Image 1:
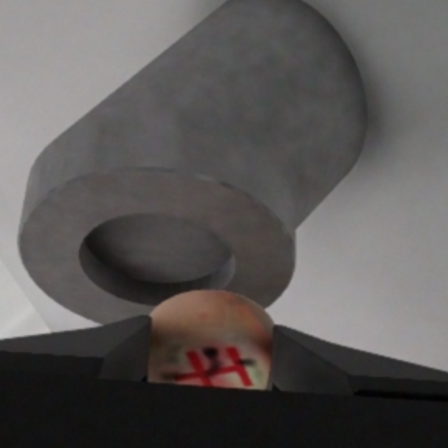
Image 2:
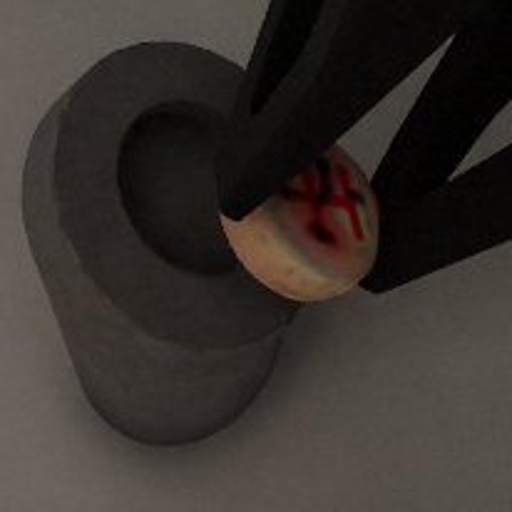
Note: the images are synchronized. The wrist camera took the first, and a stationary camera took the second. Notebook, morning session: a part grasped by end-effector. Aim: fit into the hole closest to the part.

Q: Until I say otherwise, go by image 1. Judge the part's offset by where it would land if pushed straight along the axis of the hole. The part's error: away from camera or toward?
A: Away from the camera.
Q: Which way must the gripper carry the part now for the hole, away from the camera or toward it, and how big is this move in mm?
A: Toward the camera, 5 mm.
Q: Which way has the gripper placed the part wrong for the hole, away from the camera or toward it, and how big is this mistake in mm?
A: Away from the camera, 5 mm.
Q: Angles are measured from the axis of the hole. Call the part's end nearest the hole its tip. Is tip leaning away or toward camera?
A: away
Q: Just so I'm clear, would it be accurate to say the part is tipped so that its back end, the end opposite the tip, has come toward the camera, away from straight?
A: Yes
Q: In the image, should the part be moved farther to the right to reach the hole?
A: No
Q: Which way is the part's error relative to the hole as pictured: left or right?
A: Right
